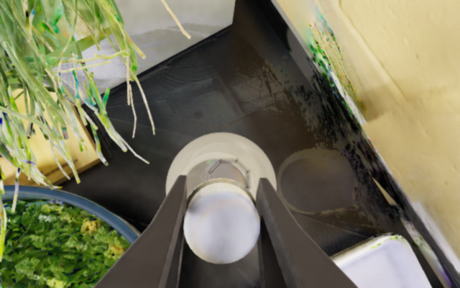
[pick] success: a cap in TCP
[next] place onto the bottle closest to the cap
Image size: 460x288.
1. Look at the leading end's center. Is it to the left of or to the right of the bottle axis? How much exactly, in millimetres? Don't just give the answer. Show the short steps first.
Leading end at (220, 215), bottle at (229, 179)
Gap along the axis ≈ 35.1 mm
Pushed straight on, it lands at (217, 212)
Its miss has a component of 11.8 px to the left
Scale that way ≈ 1.8 px/mm
Offset = 11.8 / 1.8 = 6.6 mm
Final answer: Left, 6.6 mm
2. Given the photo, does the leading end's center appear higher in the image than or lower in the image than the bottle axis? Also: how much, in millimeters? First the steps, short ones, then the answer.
Leading end at (220, 215), bottle at (229, 179)
Gap along the axis ≈ 35.1 mm
Pushed straight on, it lands at (217, 212)
Its miss has a component of 33.0 px toward the bottom of the picture
Scale that way ≈ 1.83 px/mm
Offset = 33.0 / 1.83 = 18.0 mm
Final answer: Lower, 18.0 mm
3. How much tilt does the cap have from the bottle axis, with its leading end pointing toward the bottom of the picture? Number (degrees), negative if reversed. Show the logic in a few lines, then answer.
Leading end at (220, 215)
10 mm back along its center line: (221, 221)
If it were straight, that would be at (221, 216)
The difference has a component of 5.3 px toward the bottom of the picture
At about 2.52 px/mm, that's 5.3 / 2.52 = 2.1 mm
Its back end leans asin(2.1 / 10) = 12° that way, so its leading end points toward the top of the picture
Final answer: -12
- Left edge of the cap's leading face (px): (183, 215)
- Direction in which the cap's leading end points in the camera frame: [-0.06, -0.04, 1.00]
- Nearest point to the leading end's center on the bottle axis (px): (235, 174)
